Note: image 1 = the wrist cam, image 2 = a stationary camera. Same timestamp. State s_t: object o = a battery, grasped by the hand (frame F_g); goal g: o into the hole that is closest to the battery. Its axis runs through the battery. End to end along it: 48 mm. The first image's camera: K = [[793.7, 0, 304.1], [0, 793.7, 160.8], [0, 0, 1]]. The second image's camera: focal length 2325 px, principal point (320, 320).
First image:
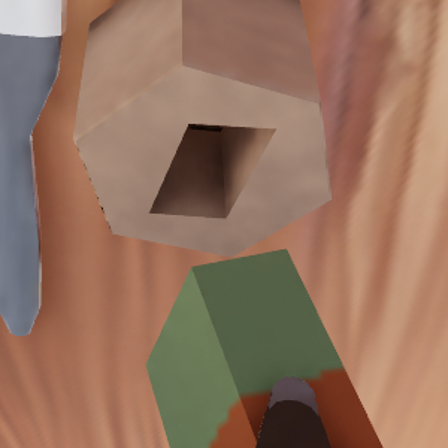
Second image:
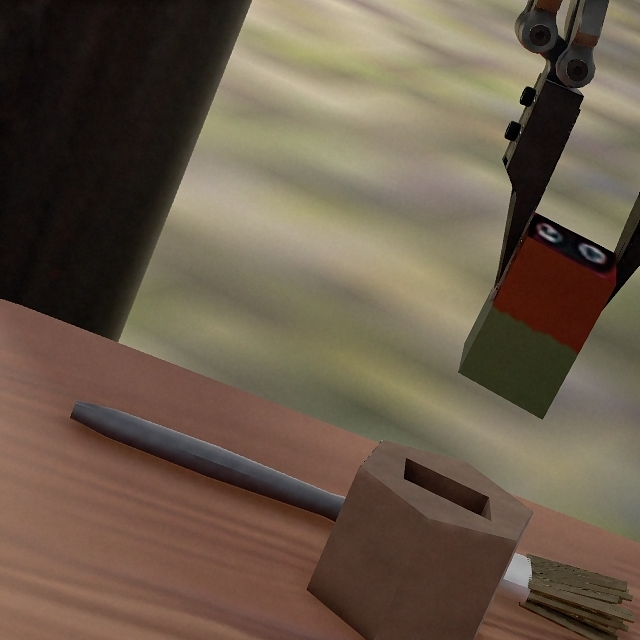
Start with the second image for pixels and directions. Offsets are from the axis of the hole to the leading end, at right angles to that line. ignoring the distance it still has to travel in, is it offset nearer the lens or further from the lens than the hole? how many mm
further from the lens, 1 mm

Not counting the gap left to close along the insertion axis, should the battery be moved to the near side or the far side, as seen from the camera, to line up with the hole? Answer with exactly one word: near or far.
near

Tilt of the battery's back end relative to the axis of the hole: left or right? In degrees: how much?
Right, 3°

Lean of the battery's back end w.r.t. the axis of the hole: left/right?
Right

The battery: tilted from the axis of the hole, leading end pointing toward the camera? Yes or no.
No

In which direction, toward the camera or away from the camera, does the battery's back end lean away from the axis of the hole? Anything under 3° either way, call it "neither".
Toward
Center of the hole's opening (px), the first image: (210, 172)
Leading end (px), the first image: (213, 307)
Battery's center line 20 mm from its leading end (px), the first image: (252, 410)
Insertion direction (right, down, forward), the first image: [-0.12, -0.68, 0.72]
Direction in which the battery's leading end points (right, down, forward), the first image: [-0.37, -0.67, 0.65]
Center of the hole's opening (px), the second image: (448, 489)
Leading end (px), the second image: (503, 380)
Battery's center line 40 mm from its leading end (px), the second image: (561, 268)
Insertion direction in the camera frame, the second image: [-0.37, 0.88, 0.30]
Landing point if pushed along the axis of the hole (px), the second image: (454, 490)
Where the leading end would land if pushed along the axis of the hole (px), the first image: (208, 166)
